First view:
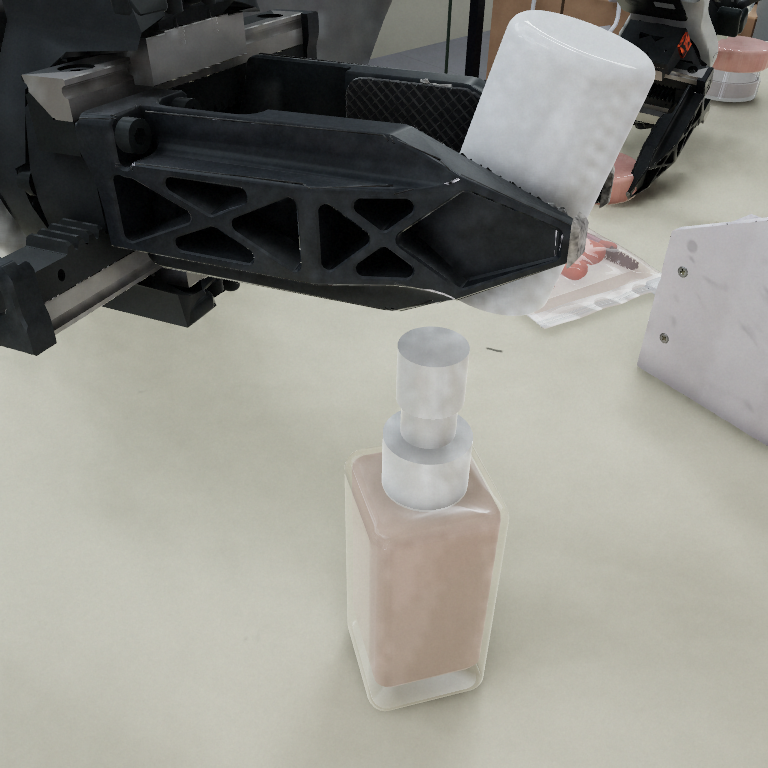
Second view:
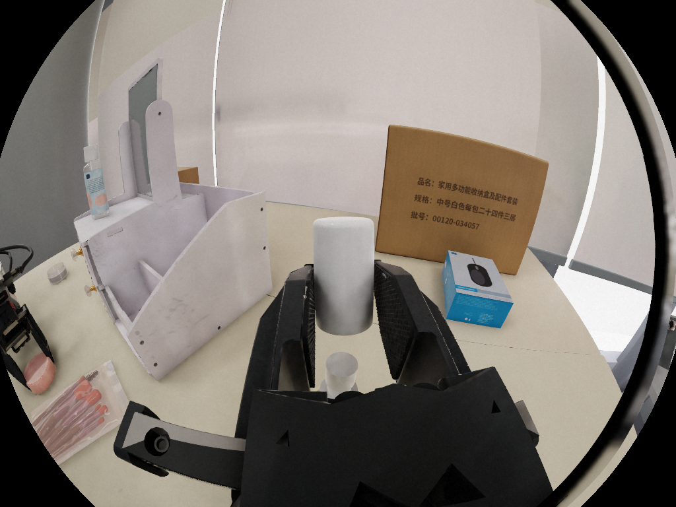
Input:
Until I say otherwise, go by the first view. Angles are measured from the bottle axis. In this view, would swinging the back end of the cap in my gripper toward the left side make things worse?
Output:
No

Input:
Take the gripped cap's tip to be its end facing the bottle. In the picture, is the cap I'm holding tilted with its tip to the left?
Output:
Yes

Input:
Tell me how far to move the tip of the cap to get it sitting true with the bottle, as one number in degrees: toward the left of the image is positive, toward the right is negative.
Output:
-15°

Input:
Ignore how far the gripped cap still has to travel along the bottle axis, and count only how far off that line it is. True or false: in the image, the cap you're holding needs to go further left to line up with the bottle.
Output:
True

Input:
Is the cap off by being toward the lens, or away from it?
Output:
Toward the lens, 3 mm.
